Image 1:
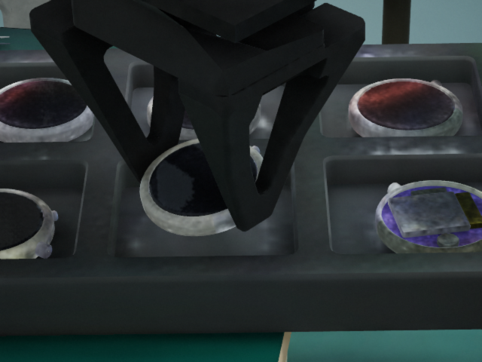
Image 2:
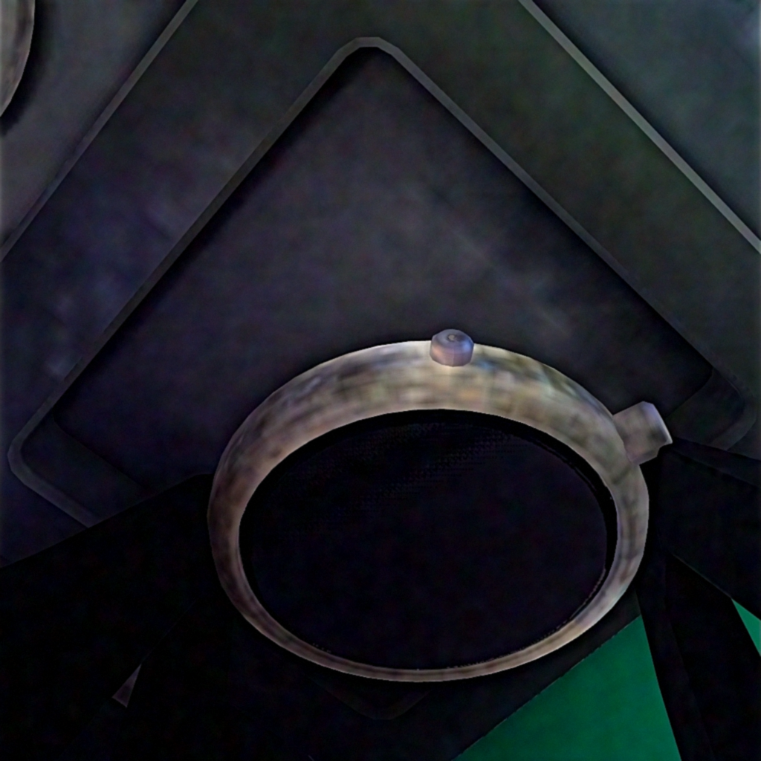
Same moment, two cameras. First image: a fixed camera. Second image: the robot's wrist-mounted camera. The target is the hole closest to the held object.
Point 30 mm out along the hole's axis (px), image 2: (371, 604)
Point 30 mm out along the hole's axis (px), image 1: (201, 133)
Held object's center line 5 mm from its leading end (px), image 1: (204, 183)
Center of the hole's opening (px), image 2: (376, 438)
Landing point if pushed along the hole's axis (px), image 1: (207, 214)
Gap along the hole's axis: 8.6 mm
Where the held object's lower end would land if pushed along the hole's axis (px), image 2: (421, 462)
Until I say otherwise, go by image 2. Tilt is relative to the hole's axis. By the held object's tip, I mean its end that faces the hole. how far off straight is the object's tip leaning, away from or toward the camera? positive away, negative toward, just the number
-12°
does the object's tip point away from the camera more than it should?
no
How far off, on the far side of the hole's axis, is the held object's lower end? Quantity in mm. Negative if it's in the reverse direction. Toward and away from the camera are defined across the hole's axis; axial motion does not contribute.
3.4
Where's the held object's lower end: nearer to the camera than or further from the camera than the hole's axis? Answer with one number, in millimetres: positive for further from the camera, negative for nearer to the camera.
3.4
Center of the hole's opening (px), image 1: (204, 204)
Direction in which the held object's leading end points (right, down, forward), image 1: [0.16, 0.73, 0.67]
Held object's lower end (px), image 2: (424, 502)
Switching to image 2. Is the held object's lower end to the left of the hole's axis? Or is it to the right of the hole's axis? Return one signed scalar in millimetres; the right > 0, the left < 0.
5.3
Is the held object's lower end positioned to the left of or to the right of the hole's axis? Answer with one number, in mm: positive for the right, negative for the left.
5.3
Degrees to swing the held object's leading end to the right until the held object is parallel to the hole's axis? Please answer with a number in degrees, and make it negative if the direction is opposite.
1
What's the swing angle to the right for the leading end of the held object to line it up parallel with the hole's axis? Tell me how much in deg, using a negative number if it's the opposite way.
1
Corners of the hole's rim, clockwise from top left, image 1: (118, 159), (292, 156), (298, 254), (107, 256)
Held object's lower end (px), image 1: (206, 194)
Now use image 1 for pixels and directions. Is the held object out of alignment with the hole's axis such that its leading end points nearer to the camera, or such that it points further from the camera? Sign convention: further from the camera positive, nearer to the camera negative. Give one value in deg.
9
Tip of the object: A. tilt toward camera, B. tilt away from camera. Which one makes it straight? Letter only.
A
